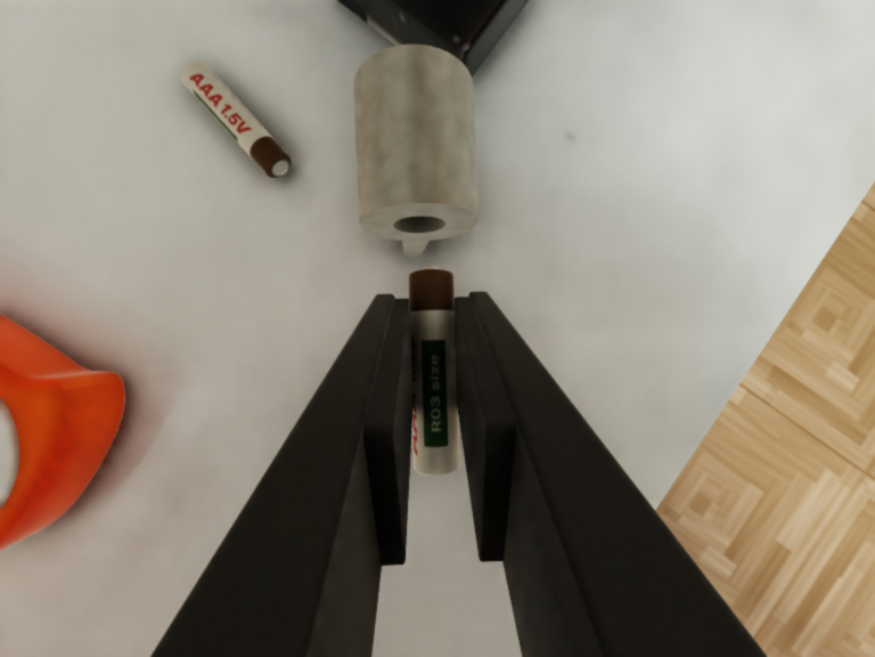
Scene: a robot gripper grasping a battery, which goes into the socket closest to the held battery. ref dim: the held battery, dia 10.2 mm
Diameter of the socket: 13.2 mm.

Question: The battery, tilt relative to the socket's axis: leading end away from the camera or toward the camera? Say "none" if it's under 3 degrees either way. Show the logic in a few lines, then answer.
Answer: Leading end at (430,267)
30 mm back along its center line: (434,402)
If it were straight, that would be at (436,401)
The difference has a component of 0.5 px toward the camera
At about 0.95 px/mm, that's 0.5 / 0.95 = 0.5 mm
Its rear end leans asin(0.5 / 30) = 1° that way, so its leading end points away from the camera
Answer: none
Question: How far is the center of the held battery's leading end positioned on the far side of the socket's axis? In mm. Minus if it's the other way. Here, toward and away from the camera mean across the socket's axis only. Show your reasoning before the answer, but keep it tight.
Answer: Leading end at (430,267), socket at (419,225)
Gap along the axis ≈ 12.8 mm
Pushed straight in, it lands at (428,210)
Its miss has a component of 14.4 px toward the camera
Scale that way ≈ 1.42 px/mm
Offset = 14.4 / 1.42 = 10.1 mm
Answer: -10.1
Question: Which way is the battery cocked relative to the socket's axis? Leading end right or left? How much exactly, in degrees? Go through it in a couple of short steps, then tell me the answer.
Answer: Leading end at (430,267)
30 mm back along its center line: (434,402)
If it were straight, that would be at (436,401)
The difference has a component of 1.9 px left
At about 4.5 px/mm, that's 1.9 / 4.5 = 0.4 mm
Its rear end leans asin(0.4 / 30) = 1° that way, so its leading end points right
Answer: right, 1 degree
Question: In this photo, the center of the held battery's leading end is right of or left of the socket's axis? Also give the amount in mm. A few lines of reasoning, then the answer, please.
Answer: Leading end at (430,267), socket at (419,225)
Gap along the axis ≈ 12.8 mm
Pushed straight in, it lands at (428,210)
Its miss has a component of 9.1 px right
Scale that way ≈ 4.18 px/mm
Offset = 9.1 / 4.18 = 2.2 mm
Answer: right, 2.2 mm
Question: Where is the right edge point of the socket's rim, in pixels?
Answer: (445,224)
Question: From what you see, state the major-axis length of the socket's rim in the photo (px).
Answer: 52 px
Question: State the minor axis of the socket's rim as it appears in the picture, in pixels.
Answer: 17 px
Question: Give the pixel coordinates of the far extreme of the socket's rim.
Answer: (420,232)
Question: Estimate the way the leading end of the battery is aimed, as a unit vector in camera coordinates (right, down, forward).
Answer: [-0.03, -1.00, 0.03]
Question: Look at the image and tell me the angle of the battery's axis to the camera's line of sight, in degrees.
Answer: 78 degrees
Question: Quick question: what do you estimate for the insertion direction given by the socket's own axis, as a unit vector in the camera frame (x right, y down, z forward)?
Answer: [-0.04, -1.00, 0.01]
